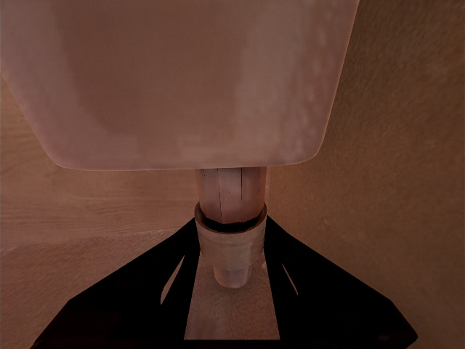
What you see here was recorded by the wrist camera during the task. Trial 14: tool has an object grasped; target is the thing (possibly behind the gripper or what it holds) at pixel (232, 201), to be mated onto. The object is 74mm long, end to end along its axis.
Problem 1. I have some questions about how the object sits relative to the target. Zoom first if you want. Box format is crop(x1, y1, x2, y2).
crop(130, 170, 290, 330)
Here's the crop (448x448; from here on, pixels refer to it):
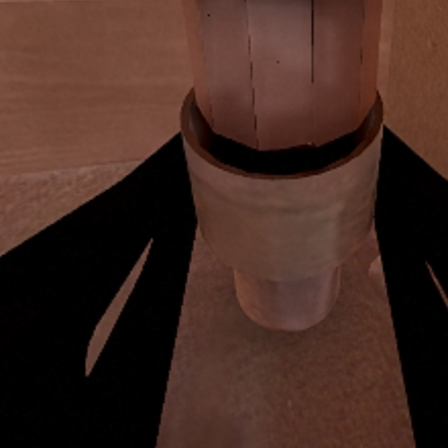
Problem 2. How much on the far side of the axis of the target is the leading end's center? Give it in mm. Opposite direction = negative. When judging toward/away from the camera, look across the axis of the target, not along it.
-1.8
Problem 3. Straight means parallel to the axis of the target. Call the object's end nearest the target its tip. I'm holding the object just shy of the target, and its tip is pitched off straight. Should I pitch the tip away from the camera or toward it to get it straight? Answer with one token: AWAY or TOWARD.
AWAY
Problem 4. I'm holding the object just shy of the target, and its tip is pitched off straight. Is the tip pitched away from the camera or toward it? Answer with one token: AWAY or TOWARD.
TOWARD
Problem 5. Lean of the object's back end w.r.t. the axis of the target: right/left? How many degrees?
left, 1°
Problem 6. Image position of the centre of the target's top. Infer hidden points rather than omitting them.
(285, 89)
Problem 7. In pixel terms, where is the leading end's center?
(281, 101)
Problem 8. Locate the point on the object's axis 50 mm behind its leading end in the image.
(286, 241)
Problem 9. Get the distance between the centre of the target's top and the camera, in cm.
9.7 cm
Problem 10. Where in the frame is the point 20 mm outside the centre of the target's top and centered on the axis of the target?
(288, 155)
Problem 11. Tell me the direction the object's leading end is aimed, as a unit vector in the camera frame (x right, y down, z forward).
[-0.02, -0.89, -0.46]
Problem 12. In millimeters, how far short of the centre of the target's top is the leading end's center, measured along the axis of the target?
2.0 mm
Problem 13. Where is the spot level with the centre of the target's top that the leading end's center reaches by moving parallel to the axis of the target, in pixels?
(281, 94)
